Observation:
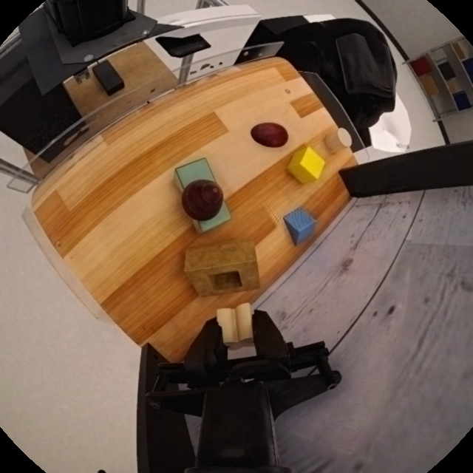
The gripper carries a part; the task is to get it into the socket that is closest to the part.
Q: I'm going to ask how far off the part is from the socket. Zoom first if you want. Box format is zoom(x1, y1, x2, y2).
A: zoom(200, 260, 310, 370)
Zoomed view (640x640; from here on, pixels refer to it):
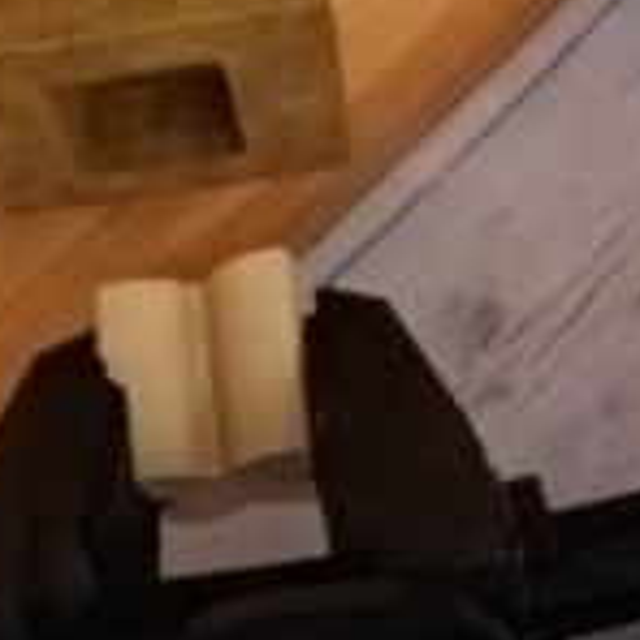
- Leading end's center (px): [216, 302]
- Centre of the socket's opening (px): [148, 122]
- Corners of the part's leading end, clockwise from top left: [89, 286], [283, 243], [331, 315], [159, 352]
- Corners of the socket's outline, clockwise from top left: [40, 87], [221, 60], [247, 153], [84, 177]
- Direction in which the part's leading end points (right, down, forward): [-0.10, -0.70, 0.71]
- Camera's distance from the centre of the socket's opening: 17.6 cm
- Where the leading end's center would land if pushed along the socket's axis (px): [197, 103]
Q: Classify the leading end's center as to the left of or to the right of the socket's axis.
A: Right
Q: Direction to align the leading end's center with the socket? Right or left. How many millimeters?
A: 7.1 mm left
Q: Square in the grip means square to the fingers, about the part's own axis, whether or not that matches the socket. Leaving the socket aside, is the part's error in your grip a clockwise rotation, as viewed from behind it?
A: No
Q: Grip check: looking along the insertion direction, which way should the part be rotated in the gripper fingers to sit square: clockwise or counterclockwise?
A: Clockwise
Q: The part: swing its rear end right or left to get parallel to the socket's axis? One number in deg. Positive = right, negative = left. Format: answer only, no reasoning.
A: -1
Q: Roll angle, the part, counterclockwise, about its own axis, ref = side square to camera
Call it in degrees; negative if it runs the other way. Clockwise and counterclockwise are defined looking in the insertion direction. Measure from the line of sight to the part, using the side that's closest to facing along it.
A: +16
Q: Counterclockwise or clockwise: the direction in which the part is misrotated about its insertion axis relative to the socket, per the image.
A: counterclockwise
